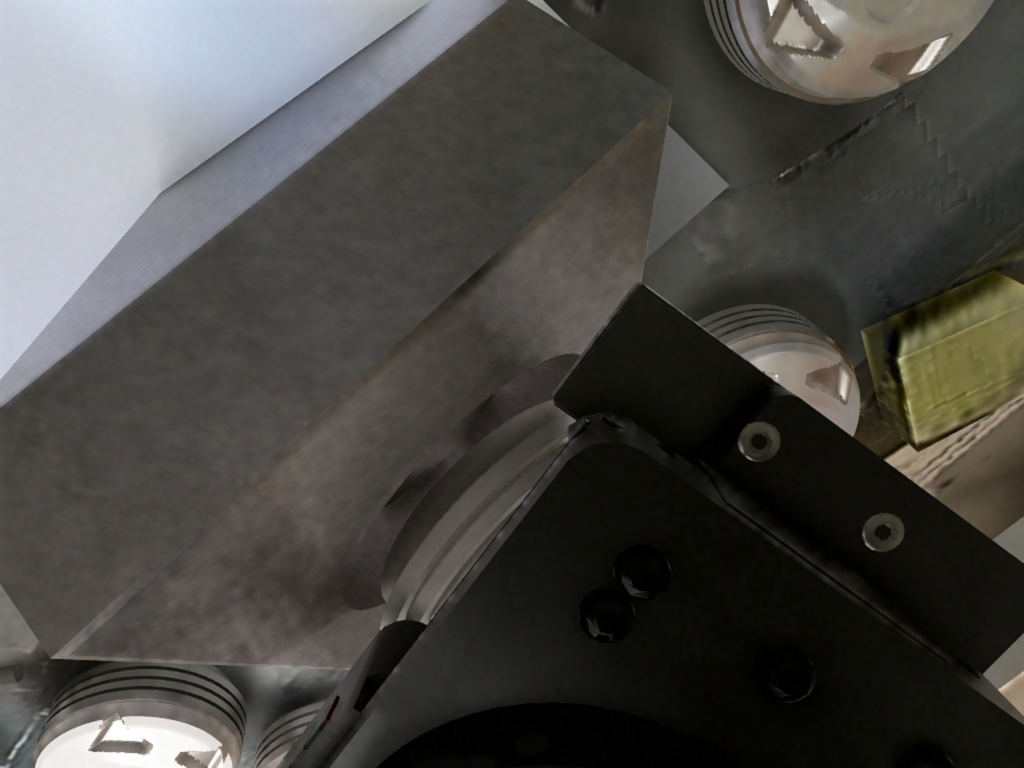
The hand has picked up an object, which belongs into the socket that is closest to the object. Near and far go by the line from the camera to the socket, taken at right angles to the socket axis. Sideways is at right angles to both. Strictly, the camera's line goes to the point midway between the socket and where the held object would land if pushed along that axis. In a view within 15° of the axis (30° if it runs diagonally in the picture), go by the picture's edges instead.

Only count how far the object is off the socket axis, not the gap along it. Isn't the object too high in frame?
No
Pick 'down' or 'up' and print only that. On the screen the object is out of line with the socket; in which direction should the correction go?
up
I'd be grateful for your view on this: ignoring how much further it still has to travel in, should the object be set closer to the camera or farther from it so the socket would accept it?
closer
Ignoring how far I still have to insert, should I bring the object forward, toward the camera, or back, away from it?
I should bring it forward.
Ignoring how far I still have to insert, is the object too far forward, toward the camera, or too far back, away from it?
It's too far back.
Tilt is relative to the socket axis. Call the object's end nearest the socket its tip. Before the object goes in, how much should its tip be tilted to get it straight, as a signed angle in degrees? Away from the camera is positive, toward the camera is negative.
-8°
